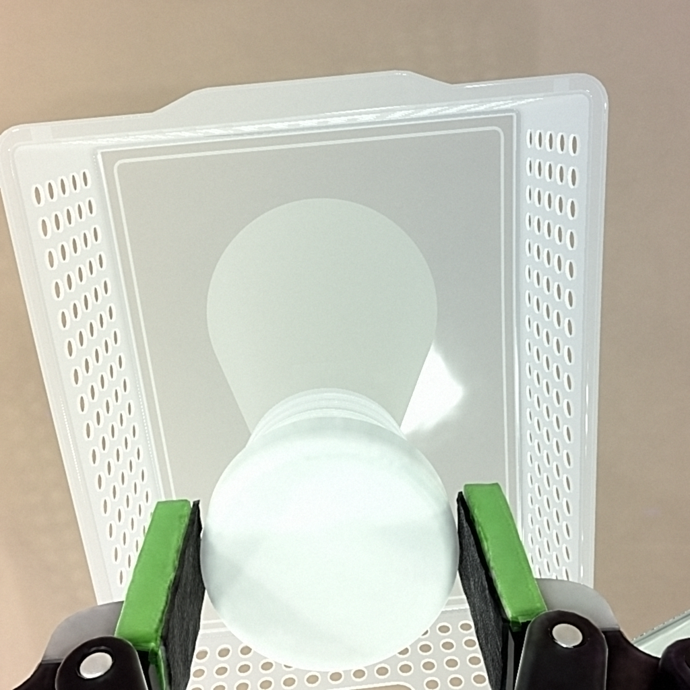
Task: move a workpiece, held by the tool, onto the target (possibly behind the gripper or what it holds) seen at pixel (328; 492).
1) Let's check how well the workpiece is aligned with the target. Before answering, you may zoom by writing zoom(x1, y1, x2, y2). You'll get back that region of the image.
zoom(110, 280, 520, 690)
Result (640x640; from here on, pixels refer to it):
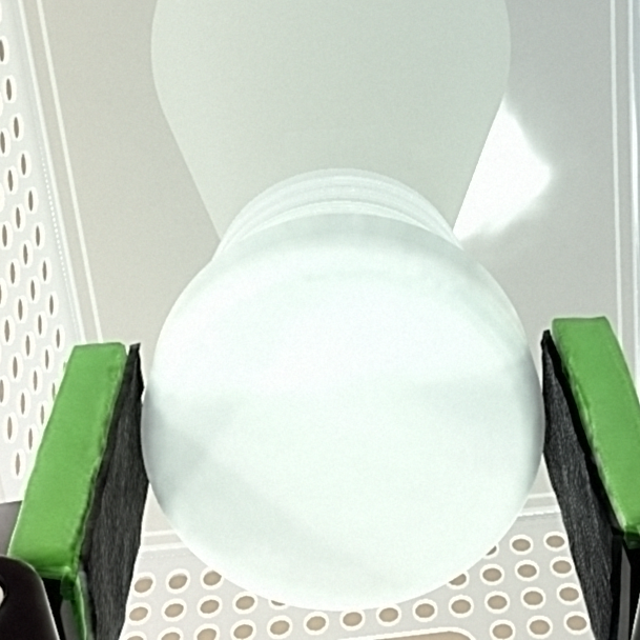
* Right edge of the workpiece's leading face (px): [531, 381]
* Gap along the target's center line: 26.6 mm
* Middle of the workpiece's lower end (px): [342, 388]

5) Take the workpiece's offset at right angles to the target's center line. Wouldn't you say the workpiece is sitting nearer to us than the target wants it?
Yes

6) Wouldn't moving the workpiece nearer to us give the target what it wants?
No
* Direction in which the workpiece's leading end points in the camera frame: [-0.04, -0.26, 0.96]
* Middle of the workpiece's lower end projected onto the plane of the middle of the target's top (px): [340, 295]
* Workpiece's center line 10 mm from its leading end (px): [344, 426]
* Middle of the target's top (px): [340, 332]
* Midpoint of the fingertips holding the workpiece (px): [342, 380]

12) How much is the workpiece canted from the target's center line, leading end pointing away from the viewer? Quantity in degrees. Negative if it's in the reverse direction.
4

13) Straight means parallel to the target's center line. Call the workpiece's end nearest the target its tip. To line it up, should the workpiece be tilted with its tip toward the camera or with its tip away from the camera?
Tilt it 4° with its tip toward the camera.
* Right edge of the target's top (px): [481, 327]
